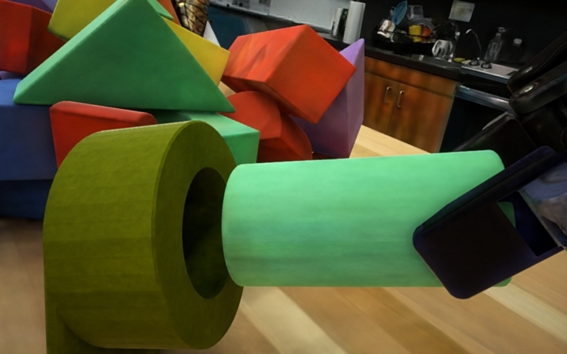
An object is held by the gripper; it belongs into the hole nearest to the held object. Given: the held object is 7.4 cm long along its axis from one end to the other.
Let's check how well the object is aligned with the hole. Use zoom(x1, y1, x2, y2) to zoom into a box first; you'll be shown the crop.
zoom(100, 14, 440, 354)
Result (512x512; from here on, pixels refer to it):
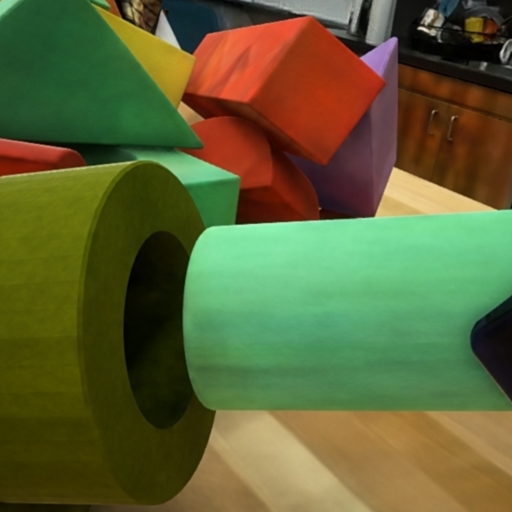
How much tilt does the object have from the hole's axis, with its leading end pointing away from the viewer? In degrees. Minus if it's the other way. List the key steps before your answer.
If it were straight, the object would be seen about 70° from end-on
It's seen about 72° from end-on
Its rear end leans 72 - 70 = 2° away from the viewer, so its leading end points toward the viewer
=> -2
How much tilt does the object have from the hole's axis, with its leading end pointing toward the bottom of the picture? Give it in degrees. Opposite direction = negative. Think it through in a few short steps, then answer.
Leading end at (212,316)
50 mm back along its center line: (465,308)
If it were straight, that would be at (464,303)
The difference has a component of 5.4 px toward the bottom of the picture
At about 5.36 px/mm, that's 5.4 / 5.36 = 1.0 mm
Its rear end leans asin(1.0 / 50) = 1° that way, so its leading end points toward the top of the picture
=> -1
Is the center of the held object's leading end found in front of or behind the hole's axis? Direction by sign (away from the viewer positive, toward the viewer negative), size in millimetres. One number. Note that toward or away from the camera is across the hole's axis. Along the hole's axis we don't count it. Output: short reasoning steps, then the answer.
Leading end at (212,316), hole at (167,327)
Gap along the axis ≈ 8.7 mm
Pushed straight in, it lands at (172,318)
Its miss has a component of 4.8 px away from the viewer
Scale that way ≈ 1.96 px/mm
Offset = 4.8 / 1.96 = 2.4 mm
=> 2.4
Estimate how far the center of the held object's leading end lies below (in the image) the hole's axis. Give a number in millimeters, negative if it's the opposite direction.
-1.7
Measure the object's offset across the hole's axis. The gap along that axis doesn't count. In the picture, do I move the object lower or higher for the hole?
Move it lower in the picture.
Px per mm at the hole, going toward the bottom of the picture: 4.9
